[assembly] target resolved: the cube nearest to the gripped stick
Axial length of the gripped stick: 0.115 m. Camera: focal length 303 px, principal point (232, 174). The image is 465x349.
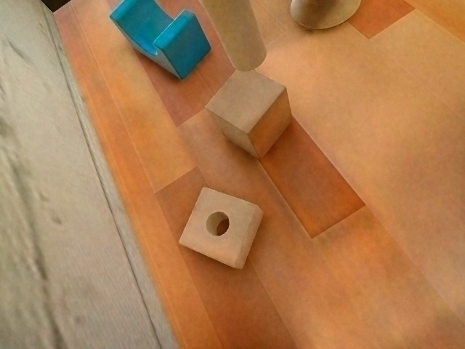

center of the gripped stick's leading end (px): (249, 56)
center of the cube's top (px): (244, 96)
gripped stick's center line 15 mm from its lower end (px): (237, 29)
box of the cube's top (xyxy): [203, 63, 287, 134]
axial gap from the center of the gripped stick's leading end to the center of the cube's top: 18 mm
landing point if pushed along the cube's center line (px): (258, 83)
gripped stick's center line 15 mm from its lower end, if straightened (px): (240, 29)
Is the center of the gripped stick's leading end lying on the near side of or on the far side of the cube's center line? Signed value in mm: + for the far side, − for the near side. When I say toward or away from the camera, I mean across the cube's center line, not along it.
+4
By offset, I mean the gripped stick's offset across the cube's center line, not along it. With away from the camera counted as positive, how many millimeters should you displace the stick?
-4 mm
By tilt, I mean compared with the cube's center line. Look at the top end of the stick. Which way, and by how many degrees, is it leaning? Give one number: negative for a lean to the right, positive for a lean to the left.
+3.9°
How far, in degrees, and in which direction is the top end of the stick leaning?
3.9° to the left
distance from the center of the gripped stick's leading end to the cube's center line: 9 mm
